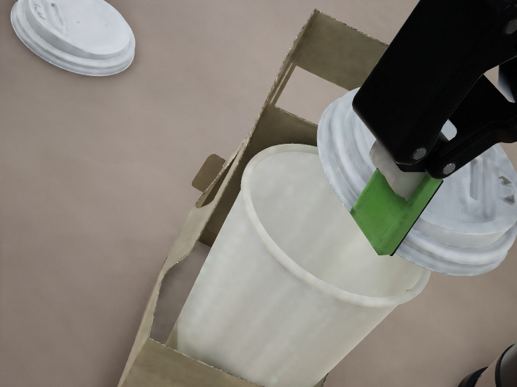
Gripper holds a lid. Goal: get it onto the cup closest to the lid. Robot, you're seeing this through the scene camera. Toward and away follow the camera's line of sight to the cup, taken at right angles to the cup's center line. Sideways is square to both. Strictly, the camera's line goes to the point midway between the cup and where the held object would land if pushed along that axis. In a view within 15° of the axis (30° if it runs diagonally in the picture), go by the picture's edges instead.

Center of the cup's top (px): (341, 217)
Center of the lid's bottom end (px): (416, 180)
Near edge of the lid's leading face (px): (374, 238)
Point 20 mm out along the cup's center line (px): (364, 184)
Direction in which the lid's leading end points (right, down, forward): [-0.47, 0.61, 0.64]
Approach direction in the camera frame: [-0.43, 0.67, 0.60]
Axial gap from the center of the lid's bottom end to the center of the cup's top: 33 mm
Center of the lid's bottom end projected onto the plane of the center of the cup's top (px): (375, 234)
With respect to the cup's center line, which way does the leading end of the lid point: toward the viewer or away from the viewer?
Away
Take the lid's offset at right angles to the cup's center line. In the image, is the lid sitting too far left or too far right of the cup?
Right
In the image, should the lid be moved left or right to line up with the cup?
Left
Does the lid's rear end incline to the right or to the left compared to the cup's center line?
Right
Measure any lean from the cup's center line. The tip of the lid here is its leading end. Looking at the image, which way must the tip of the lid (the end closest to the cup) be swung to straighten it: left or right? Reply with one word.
right
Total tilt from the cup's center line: 5°
